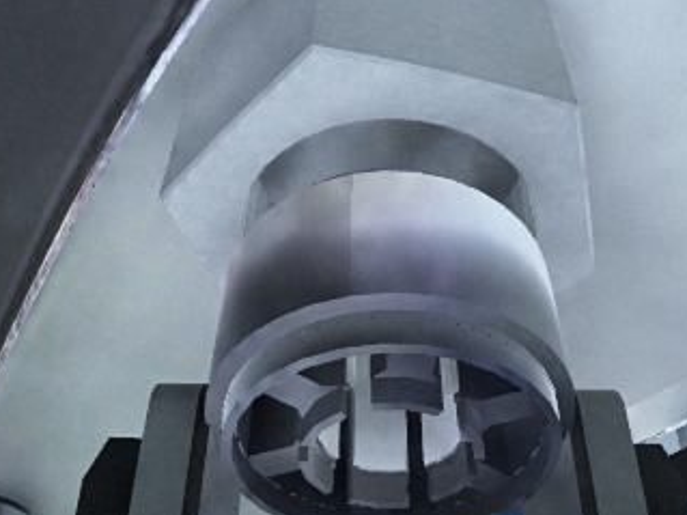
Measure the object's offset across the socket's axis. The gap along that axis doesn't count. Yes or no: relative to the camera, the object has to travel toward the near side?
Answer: No
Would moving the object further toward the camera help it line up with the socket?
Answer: No
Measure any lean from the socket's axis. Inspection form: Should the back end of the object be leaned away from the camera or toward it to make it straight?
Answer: The back end should be leaned 8° away from the camera.
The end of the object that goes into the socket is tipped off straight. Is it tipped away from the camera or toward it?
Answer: away
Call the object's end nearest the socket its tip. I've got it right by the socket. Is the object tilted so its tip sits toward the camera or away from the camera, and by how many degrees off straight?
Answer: Tip away from the camera, 8°
